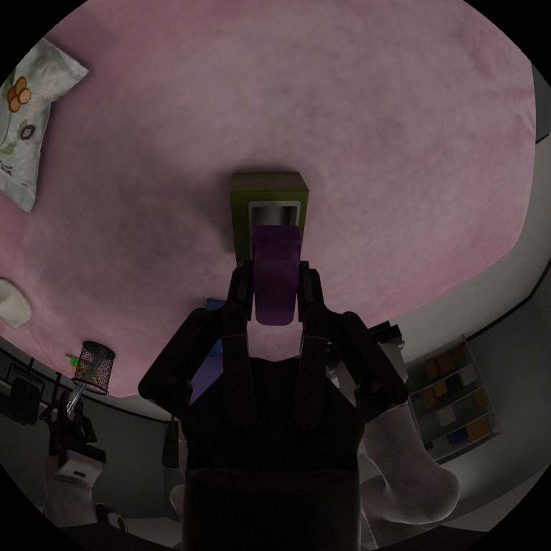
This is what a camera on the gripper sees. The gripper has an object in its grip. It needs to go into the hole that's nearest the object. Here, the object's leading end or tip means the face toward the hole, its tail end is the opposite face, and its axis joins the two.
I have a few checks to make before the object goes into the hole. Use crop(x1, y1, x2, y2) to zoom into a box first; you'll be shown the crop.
crop(200, 150, 380, 330)
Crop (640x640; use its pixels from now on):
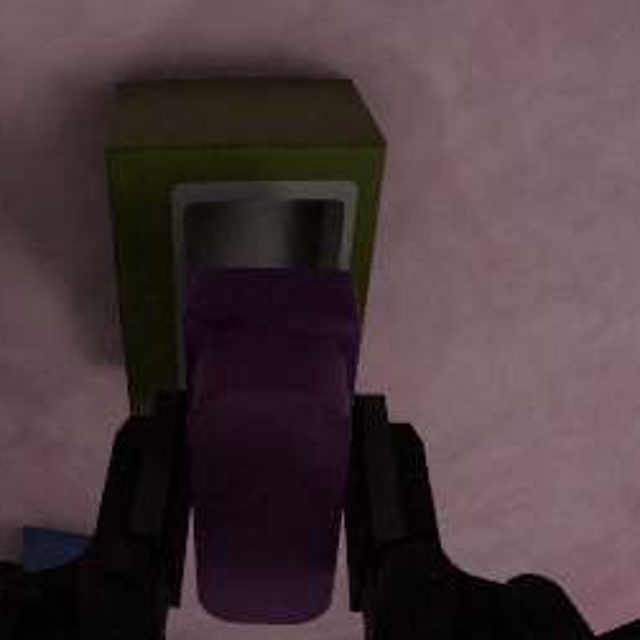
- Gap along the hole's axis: 0.0269 m

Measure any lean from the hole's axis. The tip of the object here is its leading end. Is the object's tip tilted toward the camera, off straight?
No.

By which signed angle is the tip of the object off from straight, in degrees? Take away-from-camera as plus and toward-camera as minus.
+7.1°
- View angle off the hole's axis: 37.5°

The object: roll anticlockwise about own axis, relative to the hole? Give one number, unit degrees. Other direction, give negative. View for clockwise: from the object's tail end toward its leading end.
0.5
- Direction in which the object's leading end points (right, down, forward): [0.02, -0.64, 0.77]
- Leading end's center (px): (269, 400)

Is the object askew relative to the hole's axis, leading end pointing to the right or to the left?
Right

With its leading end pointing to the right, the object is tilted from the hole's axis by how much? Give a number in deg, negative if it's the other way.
6.1

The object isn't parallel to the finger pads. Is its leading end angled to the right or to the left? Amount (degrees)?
Right, 0.3°
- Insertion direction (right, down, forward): [-0.10, -0.71, 0.69]
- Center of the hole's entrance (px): (260, 324)
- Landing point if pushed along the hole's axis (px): (257, 323)
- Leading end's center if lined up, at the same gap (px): (273, 400)
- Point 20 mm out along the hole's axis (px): (269, 379)
